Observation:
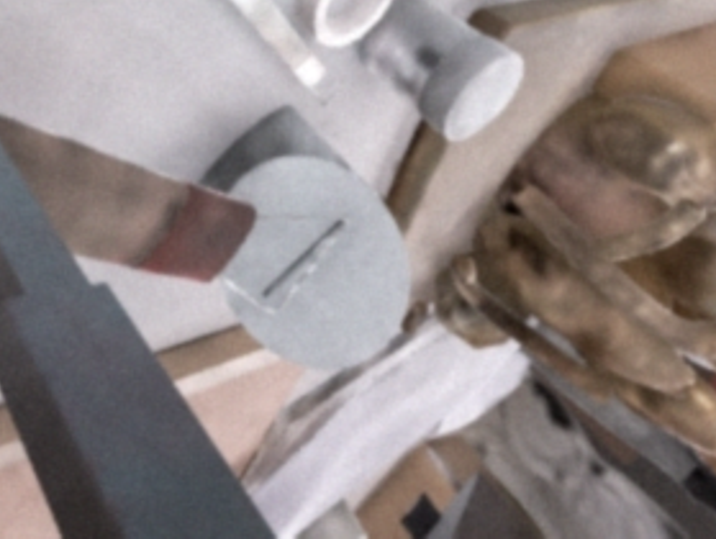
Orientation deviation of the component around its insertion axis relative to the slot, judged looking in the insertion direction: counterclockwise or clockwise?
counterclockwise
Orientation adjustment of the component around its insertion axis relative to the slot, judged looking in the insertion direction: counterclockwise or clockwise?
clockwise
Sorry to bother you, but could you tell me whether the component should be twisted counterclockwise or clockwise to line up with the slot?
Clockwise
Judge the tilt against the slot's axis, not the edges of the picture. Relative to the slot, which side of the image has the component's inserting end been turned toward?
Right
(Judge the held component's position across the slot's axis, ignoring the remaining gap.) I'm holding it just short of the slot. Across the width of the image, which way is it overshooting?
To the right.
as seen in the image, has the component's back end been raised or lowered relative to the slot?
it's been raised.
